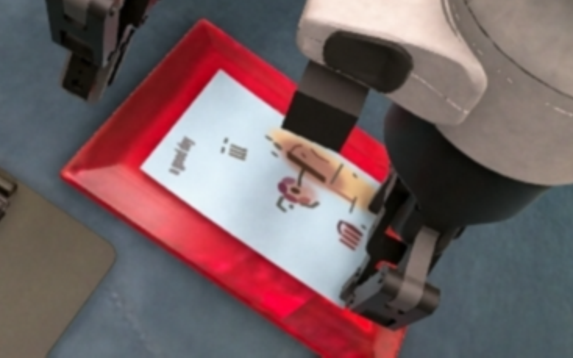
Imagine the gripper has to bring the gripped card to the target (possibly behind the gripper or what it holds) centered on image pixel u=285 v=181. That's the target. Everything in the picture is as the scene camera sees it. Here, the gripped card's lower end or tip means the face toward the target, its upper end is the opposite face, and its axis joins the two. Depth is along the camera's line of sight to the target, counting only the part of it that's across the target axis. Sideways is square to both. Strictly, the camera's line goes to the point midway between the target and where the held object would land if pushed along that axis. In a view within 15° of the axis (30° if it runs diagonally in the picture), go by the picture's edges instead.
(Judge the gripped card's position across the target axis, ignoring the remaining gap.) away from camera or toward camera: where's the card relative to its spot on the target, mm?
toward camera, 7.6 mm
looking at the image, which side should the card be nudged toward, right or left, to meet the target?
left
